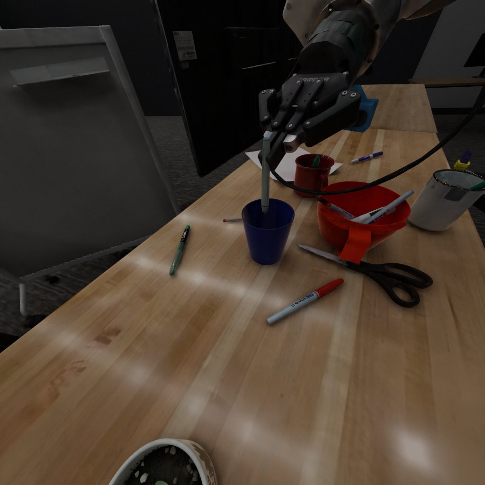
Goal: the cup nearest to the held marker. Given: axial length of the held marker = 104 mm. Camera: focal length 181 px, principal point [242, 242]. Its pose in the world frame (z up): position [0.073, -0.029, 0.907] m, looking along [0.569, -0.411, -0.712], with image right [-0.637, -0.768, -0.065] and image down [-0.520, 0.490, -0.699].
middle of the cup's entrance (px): [267, 212]
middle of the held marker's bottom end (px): [264, 214]
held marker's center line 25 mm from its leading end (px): [265, 200]
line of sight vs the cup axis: 54 degrees
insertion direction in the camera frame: [0.07, 0.70, 0.71]
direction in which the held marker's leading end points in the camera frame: [0.07, 0.70, 0.71]
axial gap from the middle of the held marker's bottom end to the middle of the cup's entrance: 3.6 mm
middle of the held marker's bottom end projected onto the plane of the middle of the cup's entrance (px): [264, 216]
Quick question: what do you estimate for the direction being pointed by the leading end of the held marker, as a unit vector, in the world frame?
[0.00, 0.00, -1.00]
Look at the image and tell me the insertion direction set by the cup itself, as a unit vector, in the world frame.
[0.00, 0.00, -1.00]
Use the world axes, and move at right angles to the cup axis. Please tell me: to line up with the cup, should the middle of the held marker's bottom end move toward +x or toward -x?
+x
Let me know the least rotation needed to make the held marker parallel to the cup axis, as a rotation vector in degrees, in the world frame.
[0, 0, 0]
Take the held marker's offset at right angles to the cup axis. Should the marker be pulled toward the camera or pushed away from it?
pushed
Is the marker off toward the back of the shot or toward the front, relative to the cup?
Toward the front
